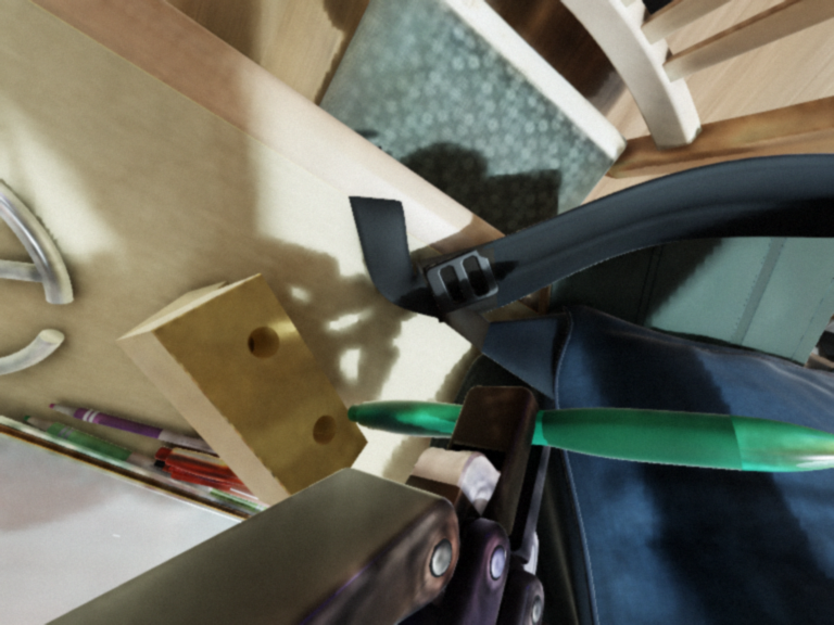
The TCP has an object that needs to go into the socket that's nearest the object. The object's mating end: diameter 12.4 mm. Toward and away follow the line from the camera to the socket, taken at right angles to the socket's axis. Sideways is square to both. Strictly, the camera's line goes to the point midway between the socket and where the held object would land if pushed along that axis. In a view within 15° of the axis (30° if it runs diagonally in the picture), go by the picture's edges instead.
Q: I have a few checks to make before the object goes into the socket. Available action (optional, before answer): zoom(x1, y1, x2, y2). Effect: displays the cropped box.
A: zoom(280, 310, 450, 480)
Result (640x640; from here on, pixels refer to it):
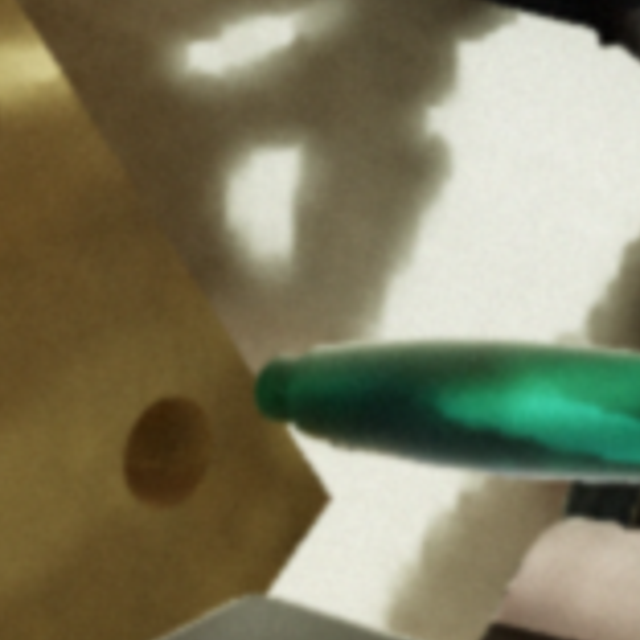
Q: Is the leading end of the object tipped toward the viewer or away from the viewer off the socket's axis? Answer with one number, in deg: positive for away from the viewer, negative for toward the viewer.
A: +3.4
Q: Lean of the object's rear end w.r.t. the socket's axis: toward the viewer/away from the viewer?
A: Toward
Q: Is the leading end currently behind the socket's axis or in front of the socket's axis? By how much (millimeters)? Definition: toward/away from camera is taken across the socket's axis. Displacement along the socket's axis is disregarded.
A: Behind, 2.5 mm
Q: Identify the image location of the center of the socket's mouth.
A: [169, 451]
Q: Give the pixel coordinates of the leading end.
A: [274, 388]
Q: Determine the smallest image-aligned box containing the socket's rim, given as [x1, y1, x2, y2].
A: [123, 395, 212, 510]
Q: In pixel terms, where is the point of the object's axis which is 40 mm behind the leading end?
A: [532, 407]
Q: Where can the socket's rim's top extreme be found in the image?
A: [180, 395]
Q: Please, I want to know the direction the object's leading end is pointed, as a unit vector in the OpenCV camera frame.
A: [-0.77, 0.15, 0.62]
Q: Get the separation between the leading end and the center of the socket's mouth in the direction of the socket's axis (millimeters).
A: 14.2 mm
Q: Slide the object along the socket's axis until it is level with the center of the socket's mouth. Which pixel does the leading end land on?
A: [198, 382]
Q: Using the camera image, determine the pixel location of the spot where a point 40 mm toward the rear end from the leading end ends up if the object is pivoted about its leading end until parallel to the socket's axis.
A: [545, 412]
